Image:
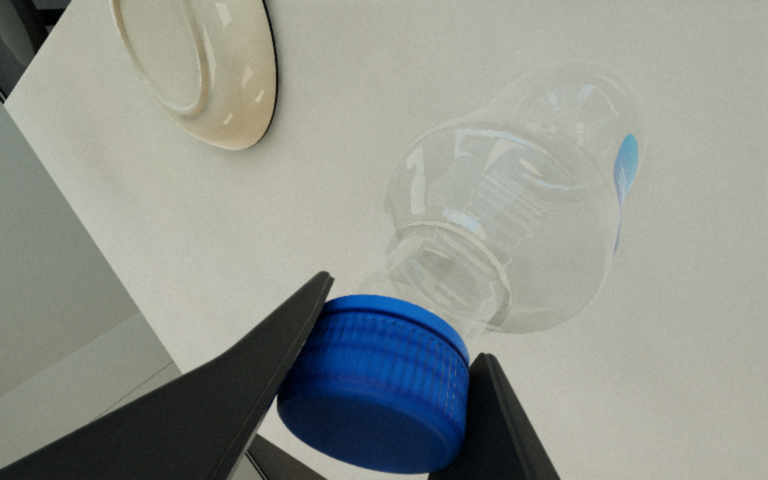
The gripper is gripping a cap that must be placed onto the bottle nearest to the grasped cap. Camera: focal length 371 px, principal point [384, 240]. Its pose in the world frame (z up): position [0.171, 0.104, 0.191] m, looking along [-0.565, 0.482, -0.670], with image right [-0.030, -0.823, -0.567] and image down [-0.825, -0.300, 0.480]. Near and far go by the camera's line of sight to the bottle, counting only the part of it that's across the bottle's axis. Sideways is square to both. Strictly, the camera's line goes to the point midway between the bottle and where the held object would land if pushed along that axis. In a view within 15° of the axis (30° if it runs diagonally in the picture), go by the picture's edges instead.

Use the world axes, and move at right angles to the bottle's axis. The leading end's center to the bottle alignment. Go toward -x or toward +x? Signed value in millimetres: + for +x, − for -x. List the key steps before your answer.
Move to the right ≈ 0.2 mm, along [-0.43, -0.90, 0.00]
Move away from the viewer ≈ 0.4 mm, along [-0.90, 0.43, 0.00]
x: 0.2 × -0.43 + 0.4 × -0.9 = -0.4 mm
=> -0.4

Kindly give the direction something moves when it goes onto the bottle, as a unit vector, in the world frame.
[0.00, 0.00, -1.00]

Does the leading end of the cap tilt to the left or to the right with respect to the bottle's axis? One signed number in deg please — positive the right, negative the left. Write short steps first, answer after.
Leading end at [384, 349]
10 mm back along its center line: [373, 399]
If it were straight, that would be at [352, 388]
The difference has a component of 22.6 px to the right
At about 5.88 px/mm, that's 22.6 / 5.88 = 3.8 mm
Its rear end leans asin(3.8 / 10) = 22° that way, so its leading end points to the left
=> -22

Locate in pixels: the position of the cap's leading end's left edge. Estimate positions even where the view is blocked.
[308, 317]

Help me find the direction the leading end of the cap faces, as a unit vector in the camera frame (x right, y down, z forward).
[0.21, -0.64, 0.74]

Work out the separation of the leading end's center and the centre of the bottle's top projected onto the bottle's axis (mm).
7.7 mm

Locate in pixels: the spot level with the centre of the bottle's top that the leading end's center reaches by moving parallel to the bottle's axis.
[405, 324]
